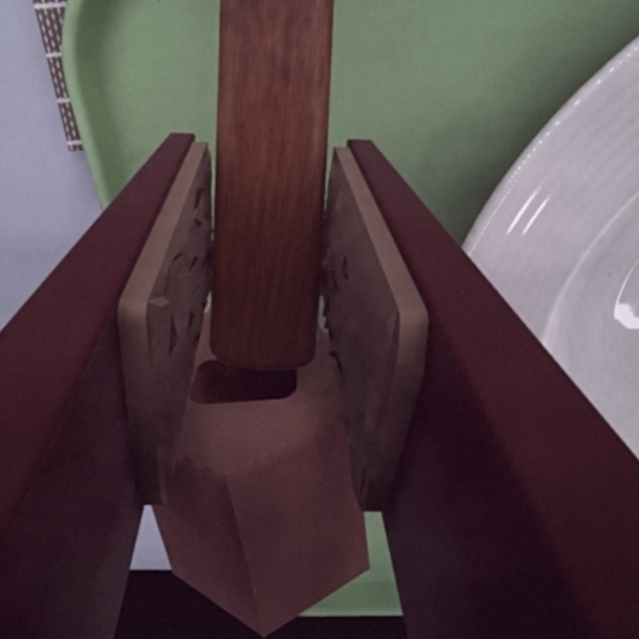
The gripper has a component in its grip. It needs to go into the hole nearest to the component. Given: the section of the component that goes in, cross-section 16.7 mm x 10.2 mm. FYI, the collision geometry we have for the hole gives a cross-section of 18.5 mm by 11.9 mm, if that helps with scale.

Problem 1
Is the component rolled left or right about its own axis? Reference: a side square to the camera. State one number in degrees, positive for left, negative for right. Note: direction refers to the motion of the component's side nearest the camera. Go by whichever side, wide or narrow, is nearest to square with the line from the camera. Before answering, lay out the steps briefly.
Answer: Across its leading end, its midline runs from (219, 358) to (307, 361)
Square to the camera, that would run from (219, 358) to (307, 361)
So it's rolled about 0°
=> 0
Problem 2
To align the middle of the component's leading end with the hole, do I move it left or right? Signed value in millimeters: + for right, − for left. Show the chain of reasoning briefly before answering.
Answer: Leading end at (263, 359), hole at (244, 377)
Gap along the axis ≈ 6.2 mm
Pushed straight in, it lands at (269, 390)
Its miss has a component of 21.7 px right
Scale that way ≈ 5.91 px/mm
Offset = 21.7 / 5.91 = 3.7 mm
=> -3.7
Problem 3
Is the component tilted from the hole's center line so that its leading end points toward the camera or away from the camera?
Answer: Toward
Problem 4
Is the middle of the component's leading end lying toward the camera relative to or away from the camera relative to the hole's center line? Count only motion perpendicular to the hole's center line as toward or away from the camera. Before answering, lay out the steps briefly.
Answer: Leading end at (263, 359), hole at (244, 377)
Gap along the axis ≈ 6.2 mm
Pushed straight in, it lands at (269, 390)
Its miss has a component of 17.8 px toward the camera
Scale that way ≈ 3.81 px/mm
Offset = 17.8 / 3.81 = 4.7 mm
=> Toward
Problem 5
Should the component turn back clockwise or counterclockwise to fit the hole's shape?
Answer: clockwise
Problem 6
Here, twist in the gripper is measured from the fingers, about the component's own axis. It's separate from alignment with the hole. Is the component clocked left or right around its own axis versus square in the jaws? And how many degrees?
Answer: Left, 1°
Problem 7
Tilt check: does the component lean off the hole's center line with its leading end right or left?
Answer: Left
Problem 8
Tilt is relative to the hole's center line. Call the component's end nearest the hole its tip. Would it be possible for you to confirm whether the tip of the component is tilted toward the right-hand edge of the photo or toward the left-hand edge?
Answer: It is tilted toward the left-hand edge.
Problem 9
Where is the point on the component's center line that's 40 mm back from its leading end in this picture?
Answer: (272, 103)
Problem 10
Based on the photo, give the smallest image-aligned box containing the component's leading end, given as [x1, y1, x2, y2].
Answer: [218, 346, 308, 375]
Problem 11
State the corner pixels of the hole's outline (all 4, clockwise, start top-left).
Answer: (200, 360), (297, 353), (296, 398), (185, 405)
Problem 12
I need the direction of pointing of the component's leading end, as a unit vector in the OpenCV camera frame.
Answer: [-0.03, 0.97, 0.25]
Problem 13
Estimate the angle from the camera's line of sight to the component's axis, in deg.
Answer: 61°
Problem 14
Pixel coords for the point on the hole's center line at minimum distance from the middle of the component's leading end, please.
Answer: (238, 348)
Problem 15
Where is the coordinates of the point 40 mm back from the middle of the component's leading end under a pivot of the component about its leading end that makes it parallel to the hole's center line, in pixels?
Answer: (218, 108)
